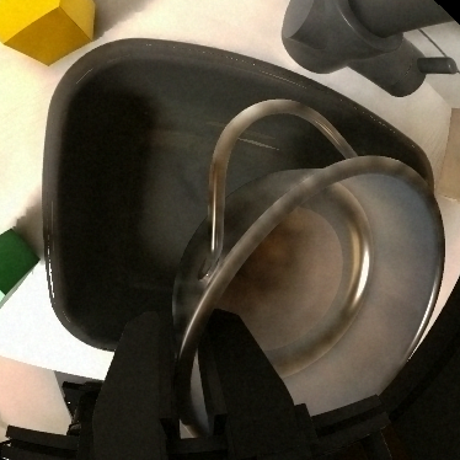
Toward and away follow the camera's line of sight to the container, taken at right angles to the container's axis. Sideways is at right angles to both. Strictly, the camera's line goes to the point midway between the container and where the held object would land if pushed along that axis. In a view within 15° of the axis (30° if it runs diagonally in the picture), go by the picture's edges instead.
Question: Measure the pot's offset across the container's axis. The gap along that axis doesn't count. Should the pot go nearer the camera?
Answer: Yes
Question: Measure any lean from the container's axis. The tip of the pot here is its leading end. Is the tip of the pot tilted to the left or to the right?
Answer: The tip is tilted to the left.
